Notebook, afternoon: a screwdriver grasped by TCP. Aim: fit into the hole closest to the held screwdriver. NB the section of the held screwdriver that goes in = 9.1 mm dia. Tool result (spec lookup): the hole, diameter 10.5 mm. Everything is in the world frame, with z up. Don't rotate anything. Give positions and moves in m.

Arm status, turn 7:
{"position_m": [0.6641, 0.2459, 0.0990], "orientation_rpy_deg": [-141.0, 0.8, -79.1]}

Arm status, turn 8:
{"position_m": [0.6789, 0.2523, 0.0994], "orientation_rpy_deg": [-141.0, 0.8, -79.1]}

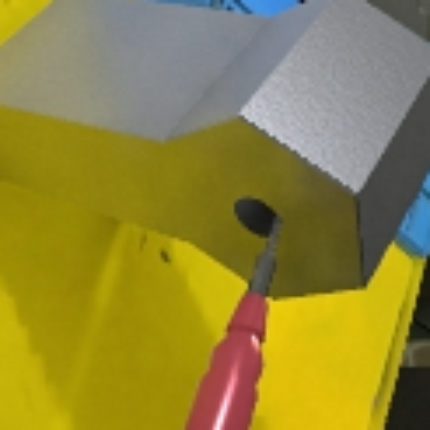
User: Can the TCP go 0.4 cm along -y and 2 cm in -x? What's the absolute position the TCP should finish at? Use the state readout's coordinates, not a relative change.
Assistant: [0.6589, 0.2483, 0.0994]
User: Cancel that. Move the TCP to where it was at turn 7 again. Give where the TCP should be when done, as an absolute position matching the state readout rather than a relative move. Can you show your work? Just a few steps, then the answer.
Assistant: Now at [0.6789, 0.2523, 0.0994]
Move by [-0.0148, -0.0064, -0.0004]
x: 0.6789 - 0.0148 = 0.6641
y: 0.2523 - 0.0064 = 0.2459
z: 0.0994 - 0.0004 = 0.0990
Final answer: [0.6641, 0.2459, 0.0990]
